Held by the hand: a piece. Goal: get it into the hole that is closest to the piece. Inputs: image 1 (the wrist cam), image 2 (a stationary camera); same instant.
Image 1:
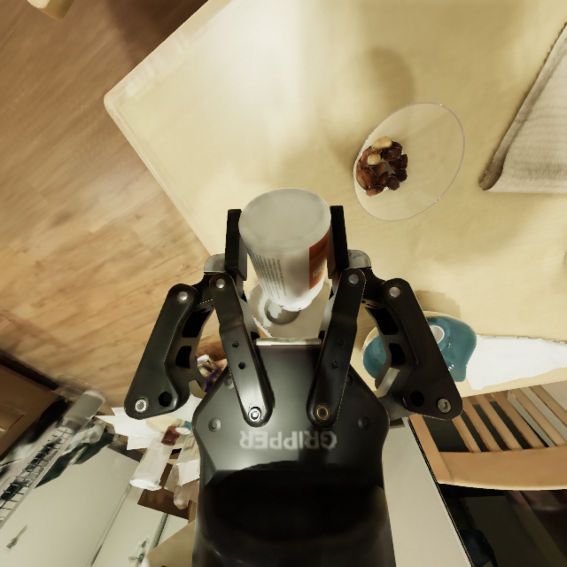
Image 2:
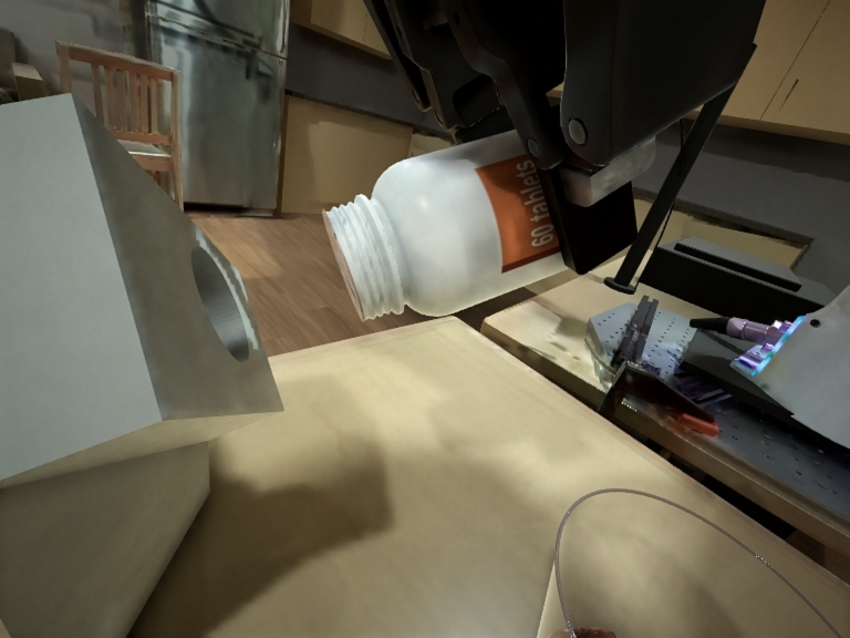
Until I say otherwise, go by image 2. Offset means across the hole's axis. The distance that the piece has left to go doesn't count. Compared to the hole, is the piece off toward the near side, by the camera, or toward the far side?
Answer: Toward the near side, 17.3 mm.
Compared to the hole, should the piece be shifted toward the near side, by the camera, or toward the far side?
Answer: Toward the far side, 17.3 mm.
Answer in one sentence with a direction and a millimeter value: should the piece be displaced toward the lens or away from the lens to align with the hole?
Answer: It should be displaced 17.3 mm away from the lens.
